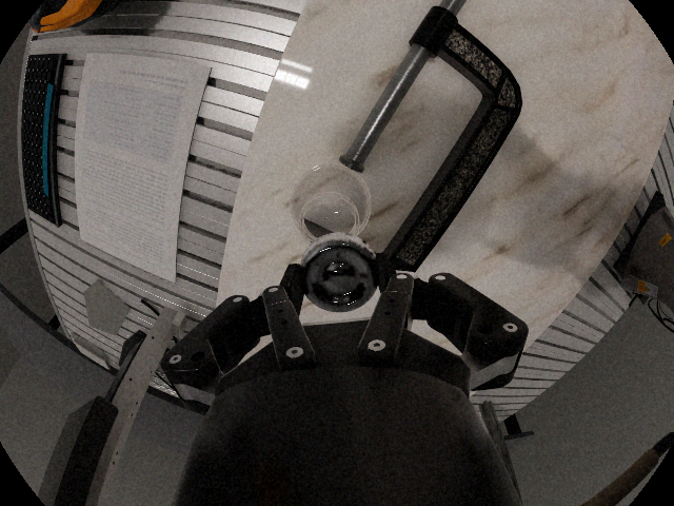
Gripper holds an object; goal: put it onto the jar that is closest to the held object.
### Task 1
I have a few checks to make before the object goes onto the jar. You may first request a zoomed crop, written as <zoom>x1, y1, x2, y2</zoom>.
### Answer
<zoom>230, 150, 400, 320</zoom>
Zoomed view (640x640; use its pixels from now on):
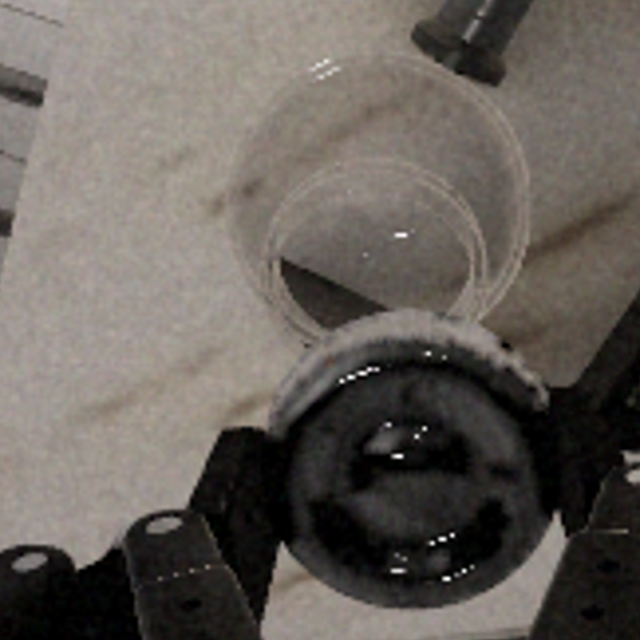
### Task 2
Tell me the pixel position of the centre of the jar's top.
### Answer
[373, 290]
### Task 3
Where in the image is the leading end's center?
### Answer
[411, 451]
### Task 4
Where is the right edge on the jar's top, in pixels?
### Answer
[487, 292]
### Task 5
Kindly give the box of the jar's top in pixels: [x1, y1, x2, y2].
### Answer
[258, 182, 487, 387]
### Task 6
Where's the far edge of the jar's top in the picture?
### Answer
[372, 387]
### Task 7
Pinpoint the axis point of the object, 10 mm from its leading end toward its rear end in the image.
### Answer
[411, 474]
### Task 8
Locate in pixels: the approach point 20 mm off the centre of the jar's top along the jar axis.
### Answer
[370, 337]
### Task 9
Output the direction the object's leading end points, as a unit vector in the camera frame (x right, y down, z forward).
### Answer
[0.01, -0.32, 0.95]
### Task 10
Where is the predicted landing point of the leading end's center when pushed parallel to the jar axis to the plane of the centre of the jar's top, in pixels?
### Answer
[409, 340]
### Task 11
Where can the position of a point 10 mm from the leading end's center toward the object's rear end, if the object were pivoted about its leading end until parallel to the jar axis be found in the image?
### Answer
[412, 485]
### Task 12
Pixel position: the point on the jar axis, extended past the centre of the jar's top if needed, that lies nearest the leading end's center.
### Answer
[367, 395]
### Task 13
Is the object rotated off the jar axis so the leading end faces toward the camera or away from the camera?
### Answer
Away
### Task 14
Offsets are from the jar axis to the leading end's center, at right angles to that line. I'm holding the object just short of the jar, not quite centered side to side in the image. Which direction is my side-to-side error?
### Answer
Rightward.
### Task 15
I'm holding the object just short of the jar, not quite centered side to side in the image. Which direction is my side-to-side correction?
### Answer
Leftward.
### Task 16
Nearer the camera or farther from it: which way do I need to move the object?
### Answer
Nearer the camera.
